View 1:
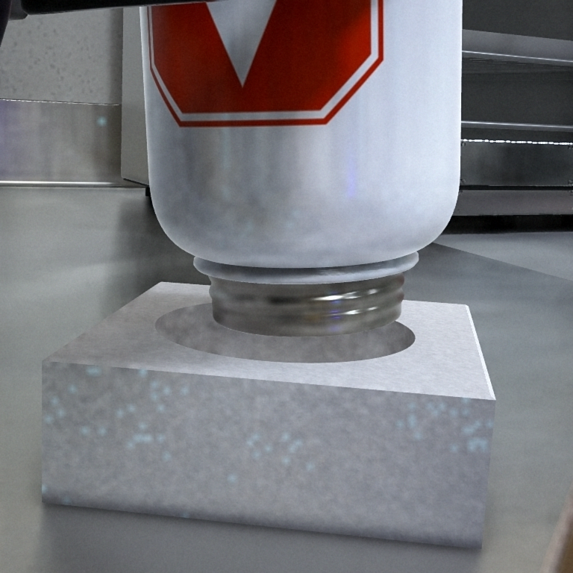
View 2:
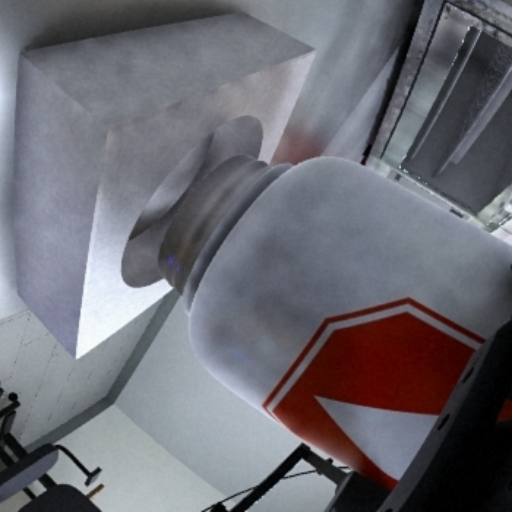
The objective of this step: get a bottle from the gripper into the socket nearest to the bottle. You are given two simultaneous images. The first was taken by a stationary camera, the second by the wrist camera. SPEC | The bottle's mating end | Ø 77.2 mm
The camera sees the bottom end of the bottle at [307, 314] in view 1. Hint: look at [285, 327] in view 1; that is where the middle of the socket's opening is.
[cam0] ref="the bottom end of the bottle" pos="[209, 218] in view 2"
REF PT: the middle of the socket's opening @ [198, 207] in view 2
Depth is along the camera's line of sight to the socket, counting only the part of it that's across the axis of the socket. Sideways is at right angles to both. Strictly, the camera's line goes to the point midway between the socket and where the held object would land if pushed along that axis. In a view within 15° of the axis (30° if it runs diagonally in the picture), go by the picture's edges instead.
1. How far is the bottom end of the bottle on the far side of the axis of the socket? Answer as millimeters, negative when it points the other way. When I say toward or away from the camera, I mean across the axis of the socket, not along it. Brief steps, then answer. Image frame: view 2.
View 2: leading end at [209, 218], socket at [198, 207]
View 1: leading end at [307, 314], socket at [285, 327]
Let g be the gap along the axis, d the offset away from view 2's camera, and s the offset downward in view 2
s ≈ 1.2 mm
In view 2 it looks 5.8 mm out along the axis: 0.95 g + 0.32 d = 5.8
In view 1 it looks 6.4 mm across the axis (right is positive): 0.79 d + 0.62 s = 6.4
Solving: g = 3.7 mm, d = 7.2 mm
So: 7.2

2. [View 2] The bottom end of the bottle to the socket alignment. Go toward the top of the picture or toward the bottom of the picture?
Up

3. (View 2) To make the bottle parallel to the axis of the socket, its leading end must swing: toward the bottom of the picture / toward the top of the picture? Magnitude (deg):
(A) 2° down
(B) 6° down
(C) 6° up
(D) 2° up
D

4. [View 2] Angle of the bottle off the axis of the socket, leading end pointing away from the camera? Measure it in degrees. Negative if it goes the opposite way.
4
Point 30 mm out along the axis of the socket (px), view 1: [290, 228]
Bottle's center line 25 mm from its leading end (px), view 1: [305, 232]
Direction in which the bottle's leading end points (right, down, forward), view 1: [0.03, 0.98, 0.20]
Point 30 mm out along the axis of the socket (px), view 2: [264, 255]
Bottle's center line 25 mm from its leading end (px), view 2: [262, 254]
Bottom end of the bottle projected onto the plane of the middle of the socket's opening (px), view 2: [201, 213]
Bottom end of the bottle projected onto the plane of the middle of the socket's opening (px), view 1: [306, 325]
